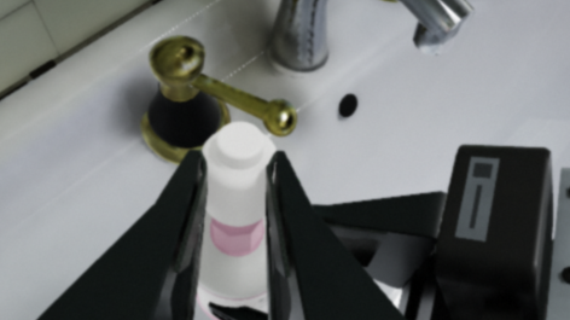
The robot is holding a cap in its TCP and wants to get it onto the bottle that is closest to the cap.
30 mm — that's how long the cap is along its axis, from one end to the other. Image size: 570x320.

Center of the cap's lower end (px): (237,195)
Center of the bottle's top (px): (236,210)
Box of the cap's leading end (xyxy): [202, 166, 273, 226]
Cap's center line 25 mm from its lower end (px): (239,148)
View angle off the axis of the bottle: 20.9°
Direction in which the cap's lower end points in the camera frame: [-0.01, 0.64, 0.76]
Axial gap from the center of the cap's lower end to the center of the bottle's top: 5 mm
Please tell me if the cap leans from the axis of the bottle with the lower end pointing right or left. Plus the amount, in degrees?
Left, 2.0°
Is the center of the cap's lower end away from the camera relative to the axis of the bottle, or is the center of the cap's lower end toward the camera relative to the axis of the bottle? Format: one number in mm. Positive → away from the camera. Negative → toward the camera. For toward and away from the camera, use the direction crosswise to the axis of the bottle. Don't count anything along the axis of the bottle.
4
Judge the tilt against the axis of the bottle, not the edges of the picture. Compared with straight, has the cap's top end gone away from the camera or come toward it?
Away
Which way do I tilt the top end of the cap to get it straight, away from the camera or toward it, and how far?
Toward the camera, 10.7 degrees
